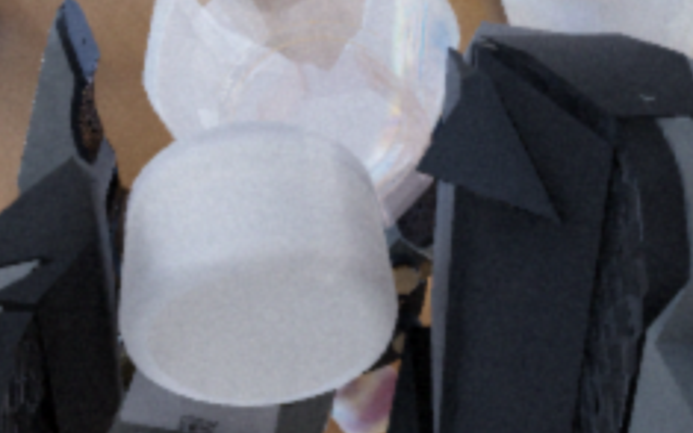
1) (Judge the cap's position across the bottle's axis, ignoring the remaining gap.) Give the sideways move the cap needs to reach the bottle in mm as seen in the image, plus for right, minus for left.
+13 mm
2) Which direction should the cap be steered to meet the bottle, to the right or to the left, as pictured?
It should be steered to the right.
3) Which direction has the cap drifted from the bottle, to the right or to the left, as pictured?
It has drifted to the left.
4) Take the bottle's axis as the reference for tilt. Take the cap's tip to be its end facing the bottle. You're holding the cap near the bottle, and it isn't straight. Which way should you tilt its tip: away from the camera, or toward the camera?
away
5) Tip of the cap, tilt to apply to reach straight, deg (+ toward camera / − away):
-17°
